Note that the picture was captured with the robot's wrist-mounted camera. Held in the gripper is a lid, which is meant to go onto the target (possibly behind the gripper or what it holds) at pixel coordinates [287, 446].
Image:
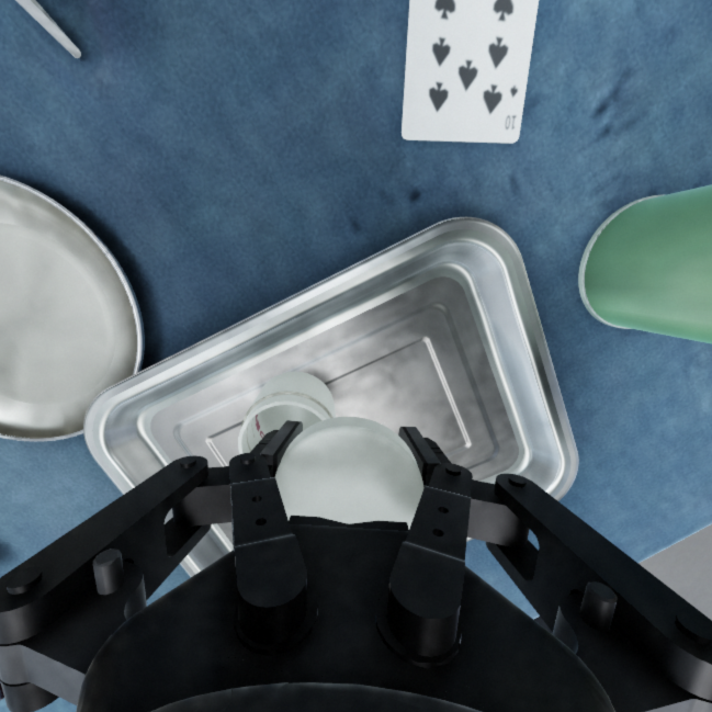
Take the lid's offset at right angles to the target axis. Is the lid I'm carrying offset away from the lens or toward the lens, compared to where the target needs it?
It's offset toward the lens.
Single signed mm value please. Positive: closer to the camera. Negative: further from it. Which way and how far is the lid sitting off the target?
3.5
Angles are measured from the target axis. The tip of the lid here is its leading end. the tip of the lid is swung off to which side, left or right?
right
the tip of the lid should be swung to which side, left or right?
left
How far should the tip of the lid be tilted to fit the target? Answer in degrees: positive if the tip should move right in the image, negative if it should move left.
-5°
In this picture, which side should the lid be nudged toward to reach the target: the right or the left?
It should be nudged toward the left.
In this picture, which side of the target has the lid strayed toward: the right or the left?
It has strayed toward the right.
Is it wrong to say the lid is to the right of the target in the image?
No
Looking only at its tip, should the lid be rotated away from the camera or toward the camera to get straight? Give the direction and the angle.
Toward the camera, 4°
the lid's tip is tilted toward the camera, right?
no
